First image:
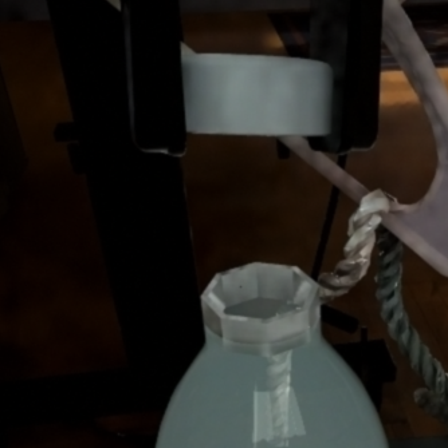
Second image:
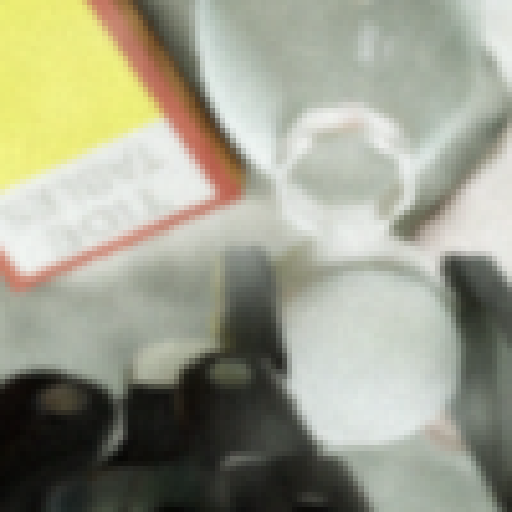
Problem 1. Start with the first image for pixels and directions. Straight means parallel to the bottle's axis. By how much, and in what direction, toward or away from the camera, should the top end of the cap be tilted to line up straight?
17° toward the camera
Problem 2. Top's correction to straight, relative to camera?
17° toward the camera.
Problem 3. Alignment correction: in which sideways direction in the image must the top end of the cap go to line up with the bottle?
Left
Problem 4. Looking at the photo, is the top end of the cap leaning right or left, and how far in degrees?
Right, 4°
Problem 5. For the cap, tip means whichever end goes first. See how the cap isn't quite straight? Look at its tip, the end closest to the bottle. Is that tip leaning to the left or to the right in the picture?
Left
